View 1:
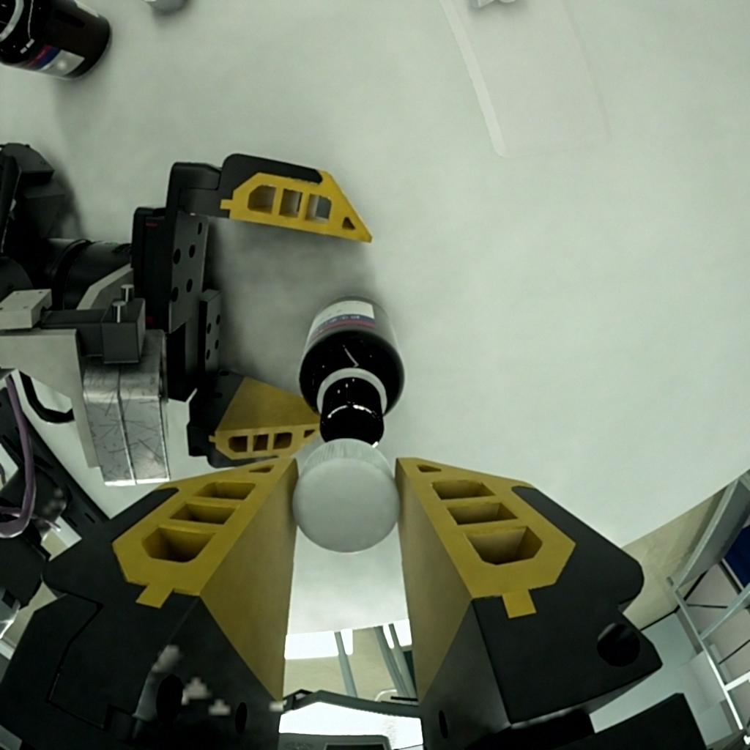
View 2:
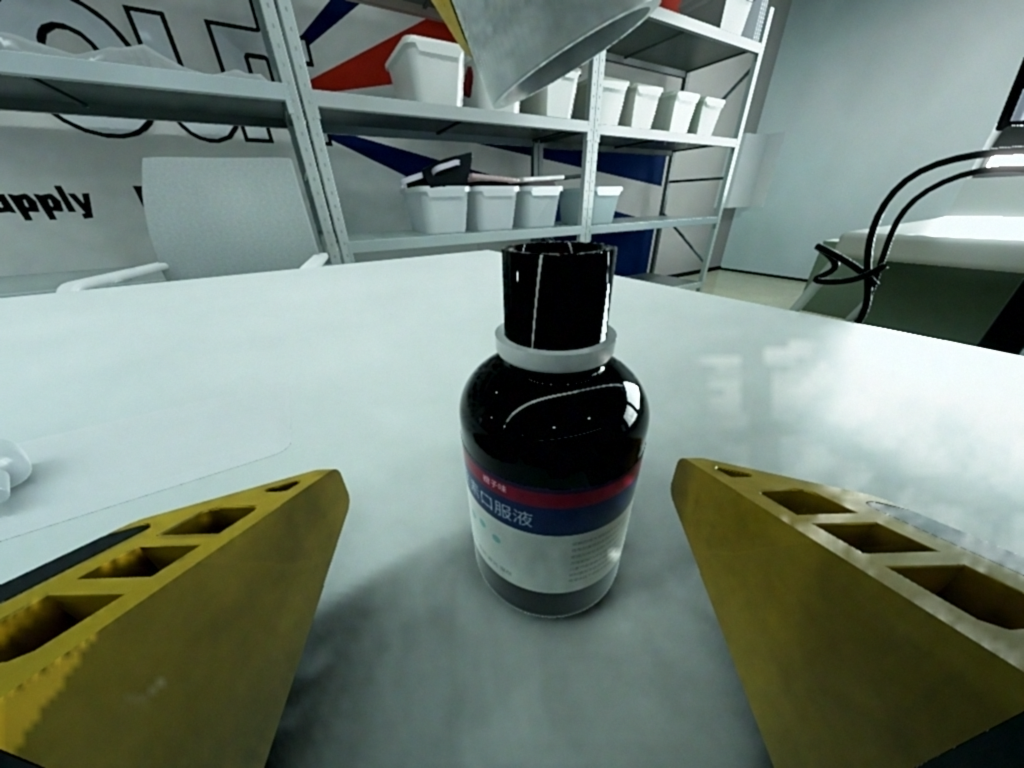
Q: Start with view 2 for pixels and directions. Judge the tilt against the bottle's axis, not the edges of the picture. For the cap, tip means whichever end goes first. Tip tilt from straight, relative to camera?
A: 8° away from the camera.
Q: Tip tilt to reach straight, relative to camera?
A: 8° toward the camera.
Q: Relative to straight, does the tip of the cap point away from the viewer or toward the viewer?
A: away
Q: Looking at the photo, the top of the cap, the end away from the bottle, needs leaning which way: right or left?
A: right
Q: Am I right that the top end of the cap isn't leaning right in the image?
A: Yes
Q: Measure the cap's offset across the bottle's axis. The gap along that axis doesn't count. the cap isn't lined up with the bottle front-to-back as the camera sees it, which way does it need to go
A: back, away from the camera
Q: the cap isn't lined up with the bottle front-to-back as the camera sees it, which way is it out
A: forward, toward the camera
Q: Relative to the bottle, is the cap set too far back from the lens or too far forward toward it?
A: Too far forward toward the lens, 2 mm.
